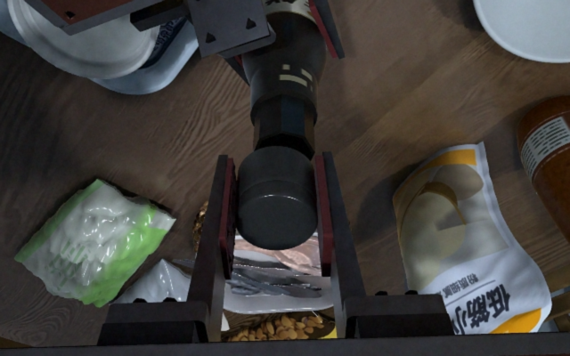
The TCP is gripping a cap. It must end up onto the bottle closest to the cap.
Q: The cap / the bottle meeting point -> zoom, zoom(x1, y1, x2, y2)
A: zoom(200, 100, 360, 260)
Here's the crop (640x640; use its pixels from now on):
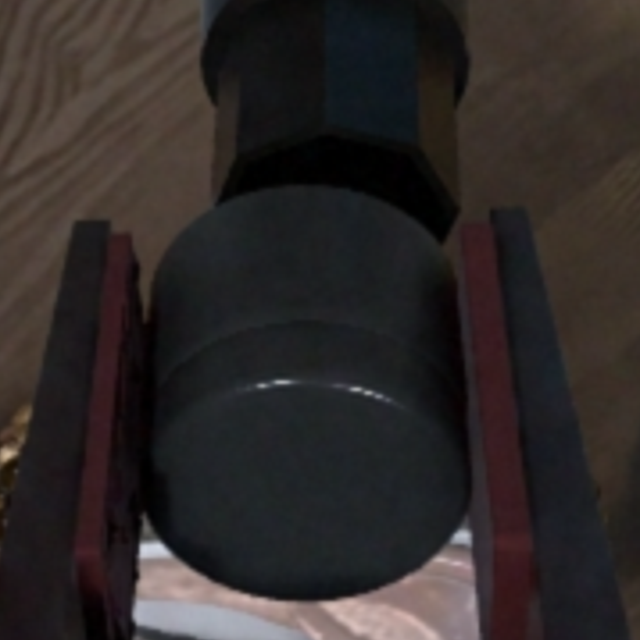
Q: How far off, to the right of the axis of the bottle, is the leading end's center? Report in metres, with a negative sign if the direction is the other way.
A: -0.0028
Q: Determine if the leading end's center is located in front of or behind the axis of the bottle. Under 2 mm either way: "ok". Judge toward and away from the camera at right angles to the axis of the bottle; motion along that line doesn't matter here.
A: Behind
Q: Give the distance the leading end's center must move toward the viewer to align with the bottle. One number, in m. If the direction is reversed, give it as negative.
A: 0.0030
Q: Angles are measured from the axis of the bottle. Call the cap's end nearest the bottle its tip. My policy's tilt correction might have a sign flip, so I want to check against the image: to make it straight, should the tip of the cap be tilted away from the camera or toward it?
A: The tip should be tilted toward the camera.
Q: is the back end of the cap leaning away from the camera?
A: no
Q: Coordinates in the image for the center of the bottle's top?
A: [334, 218]
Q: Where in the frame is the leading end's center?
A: [304, 309]
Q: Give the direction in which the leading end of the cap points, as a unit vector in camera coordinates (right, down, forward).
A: [-0.02, -0.64, 0.76]
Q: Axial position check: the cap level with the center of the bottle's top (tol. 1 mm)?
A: No
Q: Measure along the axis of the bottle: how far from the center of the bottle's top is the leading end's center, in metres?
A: 0.0102 m
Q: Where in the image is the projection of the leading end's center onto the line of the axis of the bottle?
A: [333, 289]
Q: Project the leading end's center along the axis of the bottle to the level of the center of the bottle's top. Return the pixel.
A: [306, 238]
